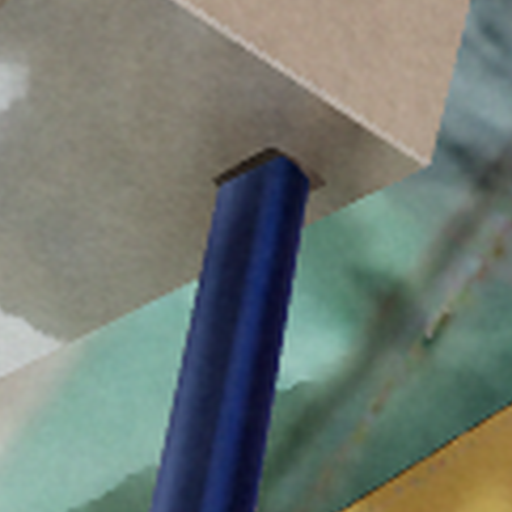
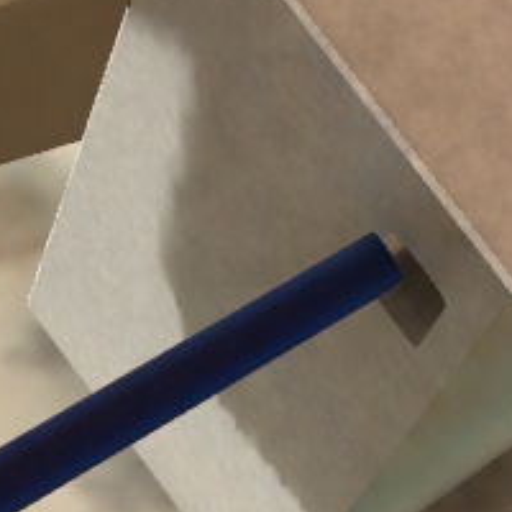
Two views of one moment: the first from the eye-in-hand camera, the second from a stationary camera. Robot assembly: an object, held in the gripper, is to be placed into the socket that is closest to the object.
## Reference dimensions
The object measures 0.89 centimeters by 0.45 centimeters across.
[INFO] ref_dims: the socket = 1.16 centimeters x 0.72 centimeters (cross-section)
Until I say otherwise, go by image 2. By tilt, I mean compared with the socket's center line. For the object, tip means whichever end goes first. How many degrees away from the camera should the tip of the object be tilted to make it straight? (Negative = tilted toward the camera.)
-12.4°
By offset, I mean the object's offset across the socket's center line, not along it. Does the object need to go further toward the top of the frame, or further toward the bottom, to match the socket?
Further toward the bottom
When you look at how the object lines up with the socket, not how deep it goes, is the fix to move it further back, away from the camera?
Yes
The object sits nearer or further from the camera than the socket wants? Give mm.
Nearer, 3.5 mm.
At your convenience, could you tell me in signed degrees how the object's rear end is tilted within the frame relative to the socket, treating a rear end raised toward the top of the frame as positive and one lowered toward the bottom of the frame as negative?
+3.1°
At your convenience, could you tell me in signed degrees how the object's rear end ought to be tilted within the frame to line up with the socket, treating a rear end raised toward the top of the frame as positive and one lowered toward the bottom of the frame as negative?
-3.1°
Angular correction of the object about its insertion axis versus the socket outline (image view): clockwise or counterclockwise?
counterclockwise
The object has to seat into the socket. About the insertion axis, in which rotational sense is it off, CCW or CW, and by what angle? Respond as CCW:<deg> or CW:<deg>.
CW:11.0
